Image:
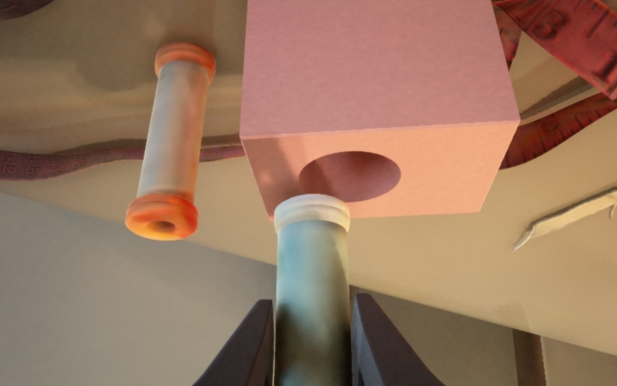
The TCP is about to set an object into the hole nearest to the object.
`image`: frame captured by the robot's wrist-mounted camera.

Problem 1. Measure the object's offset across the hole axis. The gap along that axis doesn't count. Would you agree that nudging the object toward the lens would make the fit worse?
No
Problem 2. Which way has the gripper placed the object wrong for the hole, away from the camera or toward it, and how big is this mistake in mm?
Away from the camera, 9.1 mm.
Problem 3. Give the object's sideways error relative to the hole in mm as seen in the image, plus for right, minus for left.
-9.0 mm
